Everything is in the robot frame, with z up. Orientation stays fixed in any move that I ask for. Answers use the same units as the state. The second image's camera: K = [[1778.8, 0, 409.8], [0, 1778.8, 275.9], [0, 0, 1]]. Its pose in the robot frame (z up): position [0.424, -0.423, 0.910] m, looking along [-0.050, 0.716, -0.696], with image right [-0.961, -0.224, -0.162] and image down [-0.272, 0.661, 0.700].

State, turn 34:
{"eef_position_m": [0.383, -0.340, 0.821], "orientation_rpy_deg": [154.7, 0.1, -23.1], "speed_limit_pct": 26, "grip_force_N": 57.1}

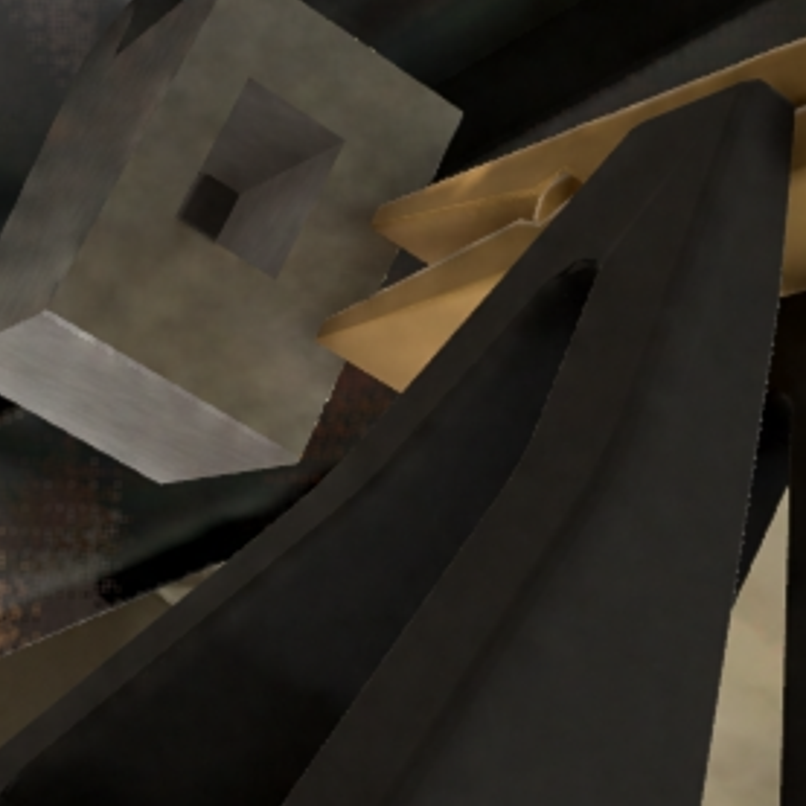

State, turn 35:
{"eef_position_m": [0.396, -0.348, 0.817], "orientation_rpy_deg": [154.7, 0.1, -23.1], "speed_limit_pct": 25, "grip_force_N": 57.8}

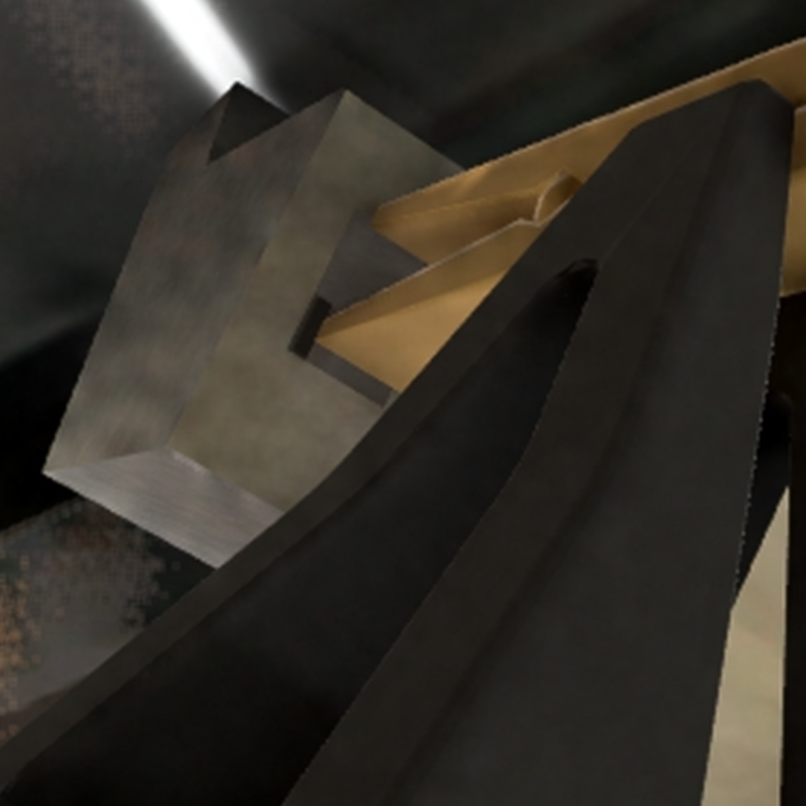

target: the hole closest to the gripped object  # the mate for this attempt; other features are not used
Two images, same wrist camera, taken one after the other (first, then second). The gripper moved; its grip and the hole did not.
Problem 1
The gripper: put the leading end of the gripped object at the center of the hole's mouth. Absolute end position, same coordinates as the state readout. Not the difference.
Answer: [0.398, -0.348, 0.818]
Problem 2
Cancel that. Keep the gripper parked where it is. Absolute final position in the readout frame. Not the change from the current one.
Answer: [0.396, -0.348, 0.817]
